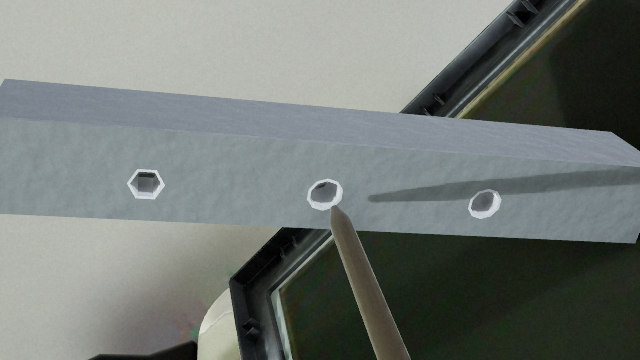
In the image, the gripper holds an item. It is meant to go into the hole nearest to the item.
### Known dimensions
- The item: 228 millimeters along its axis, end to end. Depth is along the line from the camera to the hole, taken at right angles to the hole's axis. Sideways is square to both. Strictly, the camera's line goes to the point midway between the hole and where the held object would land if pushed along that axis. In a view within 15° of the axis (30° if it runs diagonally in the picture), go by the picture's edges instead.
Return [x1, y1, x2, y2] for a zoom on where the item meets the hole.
[280, 160, 380, 260]
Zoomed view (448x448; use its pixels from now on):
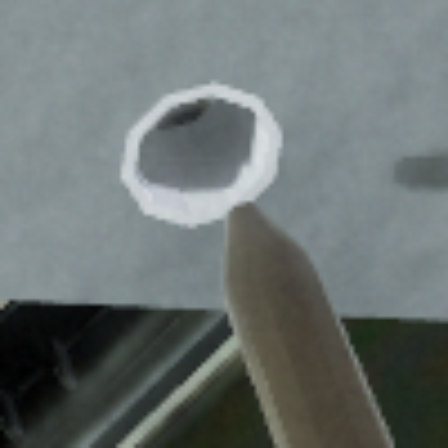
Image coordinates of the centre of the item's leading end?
(244, 220)
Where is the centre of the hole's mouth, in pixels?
(202, 155)
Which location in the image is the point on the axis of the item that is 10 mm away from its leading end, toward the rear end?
(275, 296)
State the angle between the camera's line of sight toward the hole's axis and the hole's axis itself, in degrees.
29 deg
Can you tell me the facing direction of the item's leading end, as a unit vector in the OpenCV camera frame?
[-0.15, -0.37, 0.92]
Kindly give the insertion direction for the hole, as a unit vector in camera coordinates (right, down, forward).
[-0.19, -0.43, 0.88]
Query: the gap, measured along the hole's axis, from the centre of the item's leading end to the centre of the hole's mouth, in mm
5 mm
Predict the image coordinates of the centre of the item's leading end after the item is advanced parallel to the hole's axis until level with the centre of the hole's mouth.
(227, 182)
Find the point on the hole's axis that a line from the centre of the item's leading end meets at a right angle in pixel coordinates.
(218, 193)
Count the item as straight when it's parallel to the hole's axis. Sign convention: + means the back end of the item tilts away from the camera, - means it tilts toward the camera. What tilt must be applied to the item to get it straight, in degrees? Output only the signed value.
+4
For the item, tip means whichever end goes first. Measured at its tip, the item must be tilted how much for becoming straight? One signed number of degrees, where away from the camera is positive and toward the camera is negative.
-4°
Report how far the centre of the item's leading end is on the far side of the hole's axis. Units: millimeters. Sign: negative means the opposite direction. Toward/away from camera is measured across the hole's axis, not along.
2
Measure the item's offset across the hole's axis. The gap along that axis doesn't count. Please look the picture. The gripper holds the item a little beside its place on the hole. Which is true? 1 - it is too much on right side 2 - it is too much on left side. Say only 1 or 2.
1
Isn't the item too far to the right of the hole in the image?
Yes
